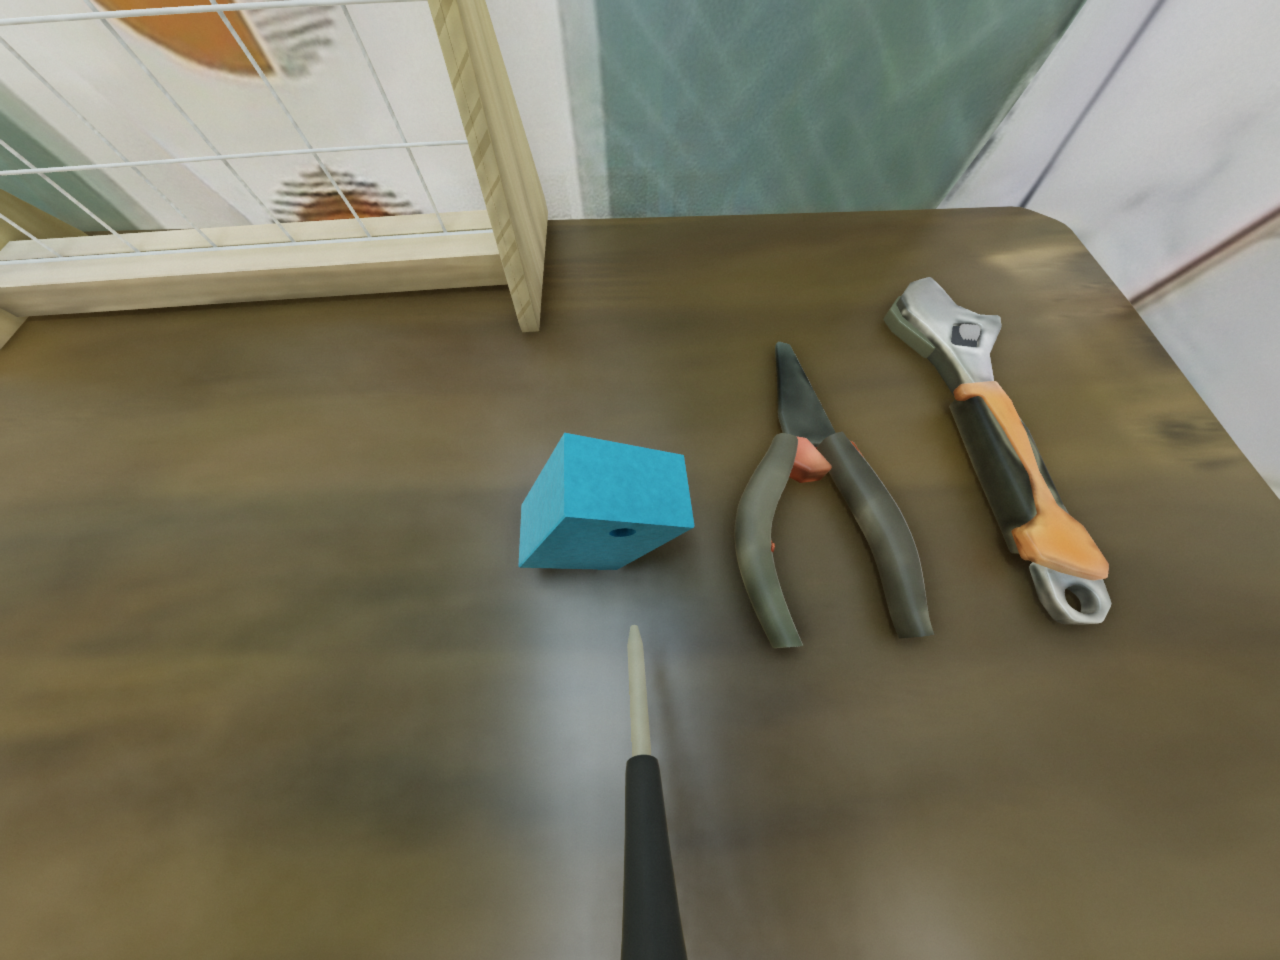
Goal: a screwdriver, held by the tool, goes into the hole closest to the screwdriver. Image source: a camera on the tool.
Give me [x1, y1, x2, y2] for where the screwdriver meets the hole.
[480, 500, 730, 750]
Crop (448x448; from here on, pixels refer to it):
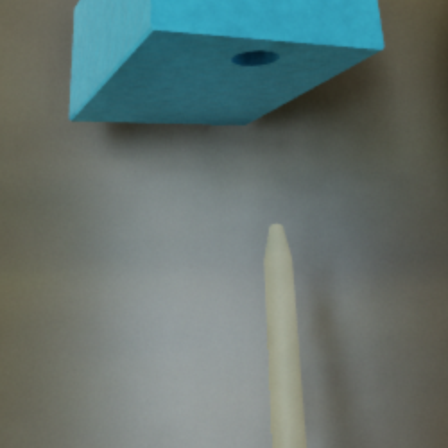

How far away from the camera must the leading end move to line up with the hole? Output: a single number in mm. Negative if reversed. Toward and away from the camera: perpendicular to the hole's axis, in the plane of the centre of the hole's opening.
-3.8

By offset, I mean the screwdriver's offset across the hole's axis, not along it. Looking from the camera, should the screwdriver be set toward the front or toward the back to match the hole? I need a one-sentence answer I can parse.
It should be set toward the front.

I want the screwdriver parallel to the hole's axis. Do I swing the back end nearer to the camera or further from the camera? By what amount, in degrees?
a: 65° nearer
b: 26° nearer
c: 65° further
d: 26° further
d

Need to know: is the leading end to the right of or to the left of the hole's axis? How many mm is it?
1.6 mm right

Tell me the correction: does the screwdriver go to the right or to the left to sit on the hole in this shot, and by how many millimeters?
To the left, 1.6 millimeters
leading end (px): (276, 227)
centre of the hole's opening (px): (255, 58)
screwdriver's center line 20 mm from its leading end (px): (283, 350)
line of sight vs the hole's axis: 73°
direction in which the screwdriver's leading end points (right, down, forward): [-0.07, -0.63, 0.77]

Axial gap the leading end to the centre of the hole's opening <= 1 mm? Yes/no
no
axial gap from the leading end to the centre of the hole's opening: 29.4 mm
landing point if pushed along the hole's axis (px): (264, 64)
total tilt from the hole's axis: 26°
